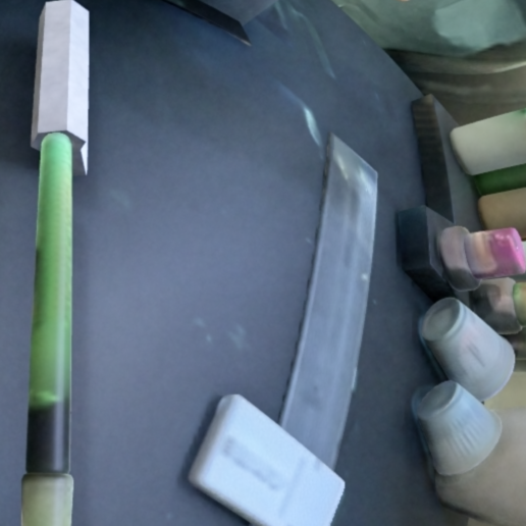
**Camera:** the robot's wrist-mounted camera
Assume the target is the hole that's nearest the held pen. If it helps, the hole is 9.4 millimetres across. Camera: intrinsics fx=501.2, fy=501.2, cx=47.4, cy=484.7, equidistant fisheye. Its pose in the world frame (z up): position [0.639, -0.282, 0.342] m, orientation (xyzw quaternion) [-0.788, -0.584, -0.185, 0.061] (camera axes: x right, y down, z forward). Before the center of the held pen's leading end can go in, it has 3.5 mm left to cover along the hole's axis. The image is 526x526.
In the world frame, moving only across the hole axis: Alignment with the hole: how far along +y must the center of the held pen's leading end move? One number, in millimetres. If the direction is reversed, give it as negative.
+3.4

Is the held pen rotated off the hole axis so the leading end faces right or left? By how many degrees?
1° left

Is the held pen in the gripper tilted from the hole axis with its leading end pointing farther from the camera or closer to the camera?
Farther

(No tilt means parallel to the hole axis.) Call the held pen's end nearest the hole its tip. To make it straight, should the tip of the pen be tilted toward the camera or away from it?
The tip should be tilted 7° toward the camera.

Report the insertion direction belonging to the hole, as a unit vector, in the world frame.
[-0.95, 0.31, 0.00]

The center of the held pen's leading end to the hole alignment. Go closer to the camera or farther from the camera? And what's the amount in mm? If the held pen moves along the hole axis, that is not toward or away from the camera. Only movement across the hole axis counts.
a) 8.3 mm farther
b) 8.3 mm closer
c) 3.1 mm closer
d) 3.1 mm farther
a

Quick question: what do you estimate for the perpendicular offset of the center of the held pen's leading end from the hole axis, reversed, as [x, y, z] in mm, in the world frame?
[1.1, 3.4, -7.5]

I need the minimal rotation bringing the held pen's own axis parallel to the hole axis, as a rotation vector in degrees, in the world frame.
[2, 7, 2]

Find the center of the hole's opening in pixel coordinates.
(58, 143)

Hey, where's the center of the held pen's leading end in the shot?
(56, 138)

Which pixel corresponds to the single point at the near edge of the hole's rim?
(58, 135)

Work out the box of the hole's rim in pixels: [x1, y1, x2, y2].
[42, 135, 74, 151]

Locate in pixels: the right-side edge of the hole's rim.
(74, 144)

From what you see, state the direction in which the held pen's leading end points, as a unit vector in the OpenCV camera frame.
[0.03, -1.00, 0.01]

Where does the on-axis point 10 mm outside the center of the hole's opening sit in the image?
(57, 172)

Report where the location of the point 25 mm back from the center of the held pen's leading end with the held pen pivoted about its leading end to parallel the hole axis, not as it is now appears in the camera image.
(53, 217)
